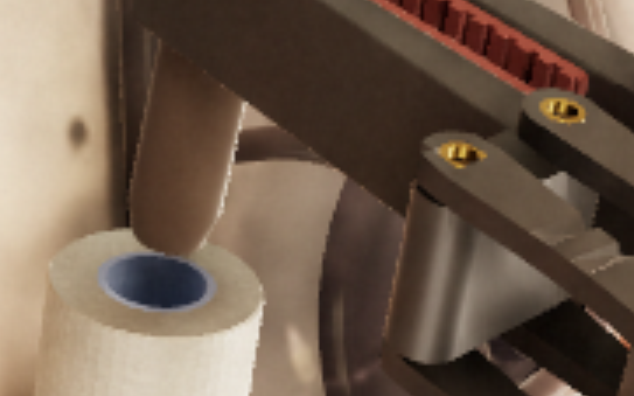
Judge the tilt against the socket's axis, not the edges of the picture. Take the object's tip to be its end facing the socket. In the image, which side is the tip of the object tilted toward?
Left
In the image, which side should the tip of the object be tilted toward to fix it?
Right
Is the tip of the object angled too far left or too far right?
Too far left
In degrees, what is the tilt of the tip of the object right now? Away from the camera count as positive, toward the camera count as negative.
+7°
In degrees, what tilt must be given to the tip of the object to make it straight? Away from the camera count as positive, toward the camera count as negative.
-7°
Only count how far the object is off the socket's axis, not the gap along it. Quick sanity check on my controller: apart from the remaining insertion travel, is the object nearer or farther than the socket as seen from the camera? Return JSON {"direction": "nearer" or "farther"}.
{"direction": "nearer"}
